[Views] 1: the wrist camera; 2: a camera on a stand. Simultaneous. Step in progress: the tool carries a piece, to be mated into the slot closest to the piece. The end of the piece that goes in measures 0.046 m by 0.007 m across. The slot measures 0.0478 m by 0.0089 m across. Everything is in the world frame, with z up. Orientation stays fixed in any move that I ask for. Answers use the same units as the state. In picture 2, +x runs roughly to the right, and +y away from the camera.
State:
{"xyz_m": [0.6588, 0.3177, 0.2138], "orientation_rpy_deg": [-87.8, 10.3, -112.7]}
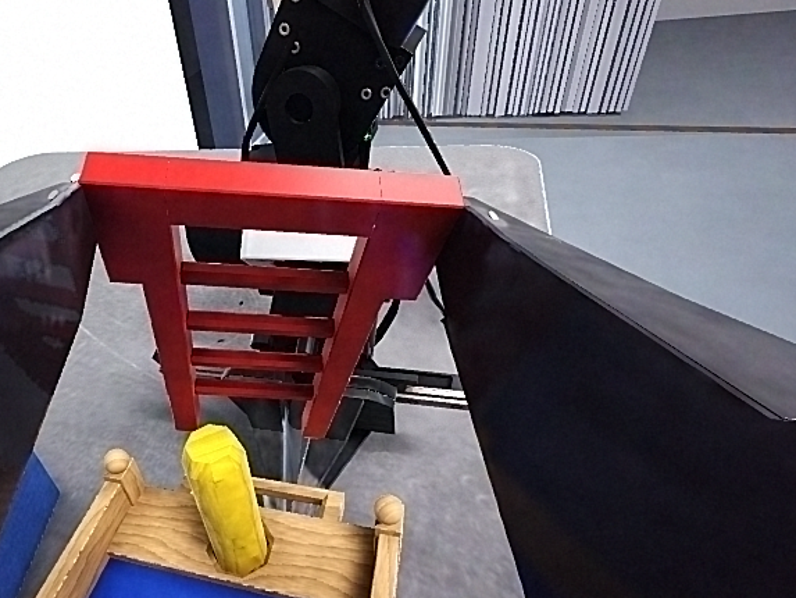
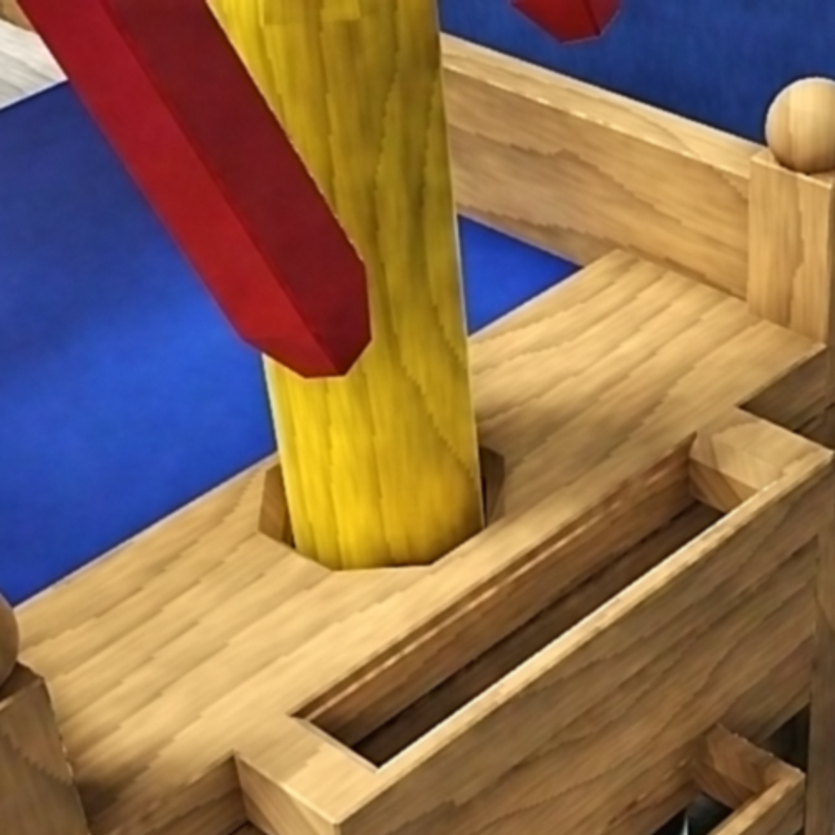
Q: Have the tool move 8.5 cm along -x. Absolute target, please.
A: [0.5738, 0.3177, 0.2138]
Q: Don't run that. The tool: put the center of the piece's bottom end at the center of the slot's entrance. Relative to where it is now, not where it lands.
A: [0.0034, 0.0016, -0.0385]
